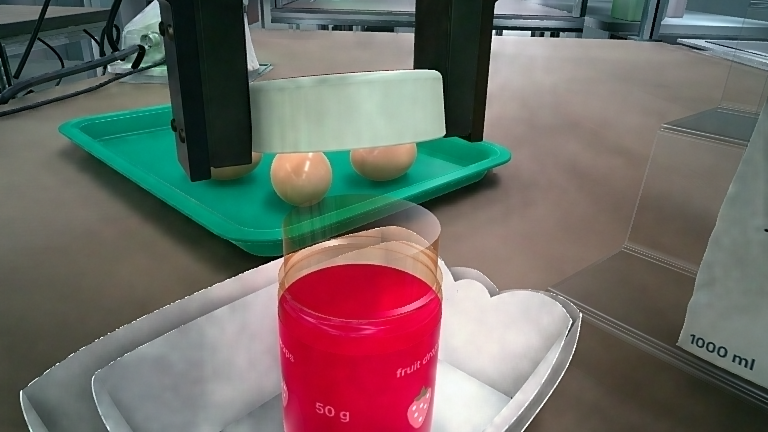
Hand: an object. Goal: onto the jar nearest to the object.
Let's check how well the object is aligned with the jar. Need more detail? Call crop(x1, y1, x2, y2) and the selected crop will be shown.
crop(190, 50, 550, 410)
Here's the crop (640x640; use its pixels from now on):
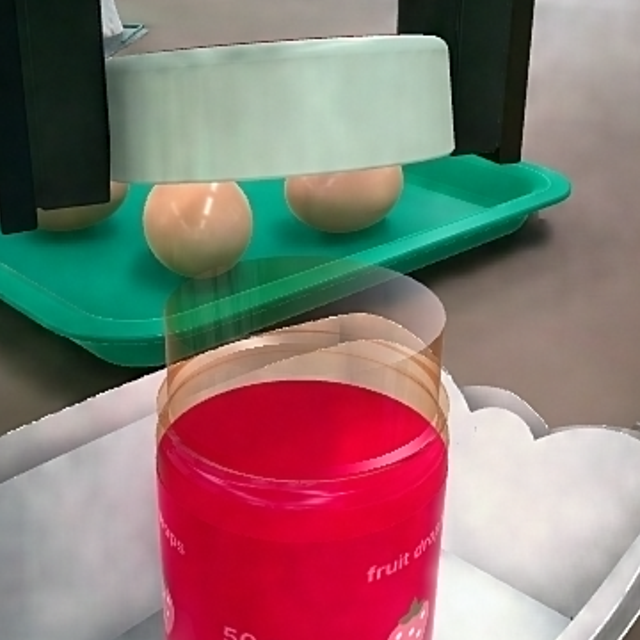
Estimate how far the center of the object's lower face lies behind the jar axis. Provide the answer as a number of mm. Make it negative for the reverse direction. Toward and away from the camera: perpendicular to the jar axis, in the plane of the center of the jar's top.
2
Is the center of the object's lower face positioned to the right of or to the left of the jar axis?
left
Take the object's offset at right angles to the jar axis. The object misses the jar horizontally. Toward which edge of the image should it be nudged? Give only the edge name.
right
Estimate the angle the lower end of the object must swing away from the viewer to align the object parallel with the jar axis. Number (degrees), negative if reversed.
12
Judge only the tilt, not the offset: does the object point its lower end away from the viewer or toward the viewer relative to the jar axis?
toward
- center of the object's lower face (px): (281, 162)
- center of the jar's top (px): (305, 306)
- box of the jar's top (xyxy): [163, 254, 445, 375]
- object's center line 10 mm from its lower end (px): (275, 99)
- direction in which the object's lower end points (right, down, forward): [0.07, 0.97, 0.21]
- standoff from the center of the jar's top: 25 mm
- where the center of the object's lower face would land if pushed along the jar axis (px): (281, 302)
